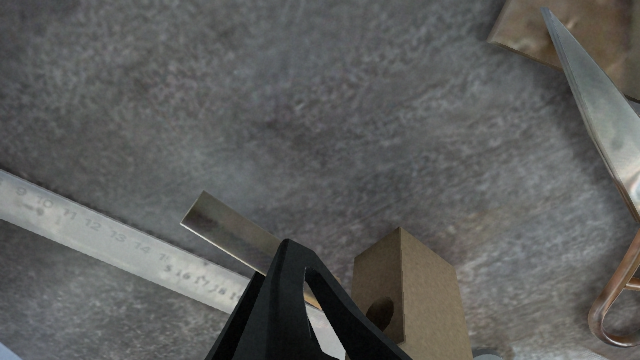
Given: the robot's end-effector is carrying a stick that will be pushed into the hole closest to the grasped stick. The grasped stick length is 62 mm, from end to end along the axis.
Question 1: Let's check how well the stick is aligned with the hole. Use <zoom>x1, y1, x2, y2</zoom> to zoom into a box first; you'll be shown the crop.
<zoom>200, 140, 420, 360</zoom>
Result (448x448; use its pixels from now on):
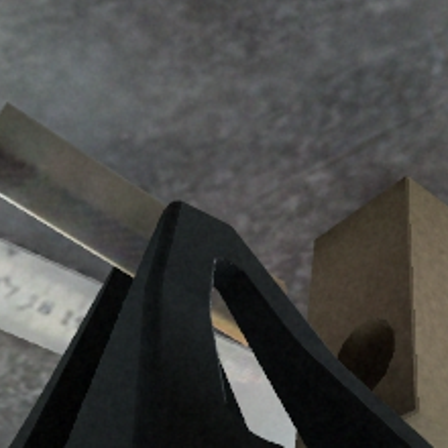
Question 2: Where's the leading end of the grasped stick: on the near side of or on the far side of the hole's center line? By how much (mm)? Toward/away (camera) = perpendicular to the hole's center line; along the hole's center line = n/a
9.2 mm to the far side
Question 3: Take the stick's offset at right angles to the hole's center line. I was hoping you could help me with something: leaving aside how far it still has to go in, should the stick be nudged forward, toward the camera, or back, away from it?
forward
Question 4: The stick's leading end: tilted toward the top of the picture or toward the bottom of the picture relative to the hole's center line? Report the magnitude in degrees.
1° up
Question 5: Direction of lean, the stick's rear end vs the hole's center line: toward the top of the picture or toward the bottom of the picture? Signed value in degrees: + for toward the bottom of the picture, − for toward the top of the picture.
1
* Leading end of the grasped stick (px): (264, 313)
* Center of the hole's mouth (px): (363, 358)
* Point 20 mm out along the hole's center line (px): (282, 305)
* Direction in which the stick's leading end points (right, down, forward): [0.78, 0.57, 0.27]
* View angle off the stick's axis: 63°
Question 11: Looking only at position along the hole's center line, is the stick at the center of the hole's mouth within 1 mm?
No
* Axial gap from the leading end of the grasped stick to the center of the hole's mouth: 17.8 mm
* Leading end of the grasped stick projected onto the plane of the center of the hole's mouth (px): (332, 357)
